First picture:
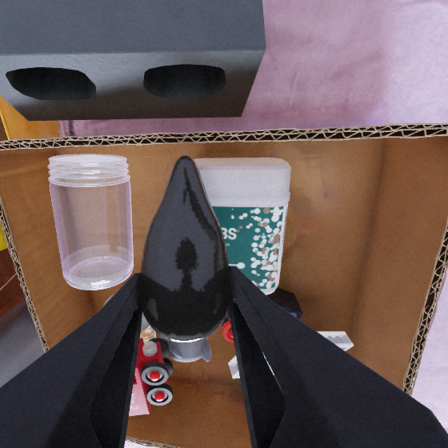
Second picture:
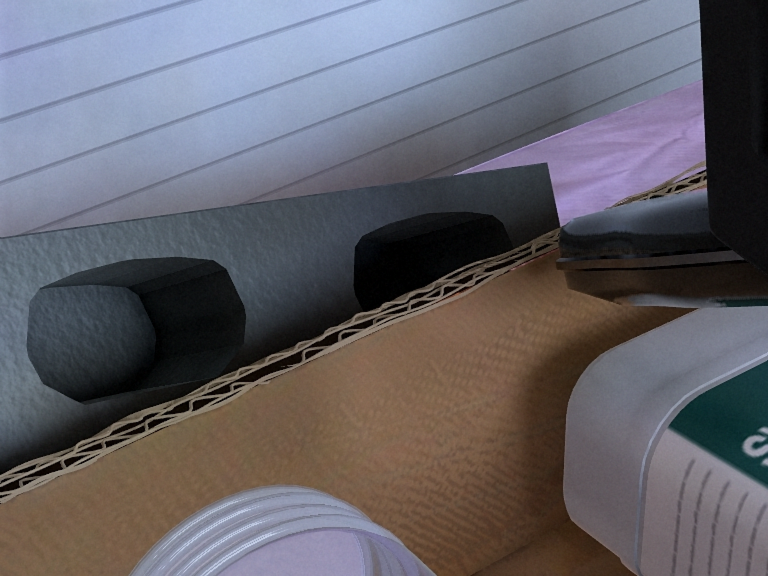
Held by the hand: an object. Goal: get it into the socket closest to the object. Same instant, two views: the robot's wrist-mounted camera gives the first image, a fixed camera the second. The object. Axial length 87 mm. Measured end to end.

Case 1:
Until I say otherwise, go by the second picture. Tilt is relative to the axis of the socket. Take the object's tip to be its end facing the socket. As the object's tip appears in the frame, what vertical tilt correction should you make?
Tip tilted down

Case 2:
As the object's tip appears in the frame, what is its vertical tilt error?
Tip tilted up

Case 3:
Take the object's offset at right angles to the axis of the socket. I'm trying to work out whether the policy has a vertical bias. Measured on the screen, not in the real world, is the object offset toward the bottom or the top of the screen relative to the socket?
Bottom
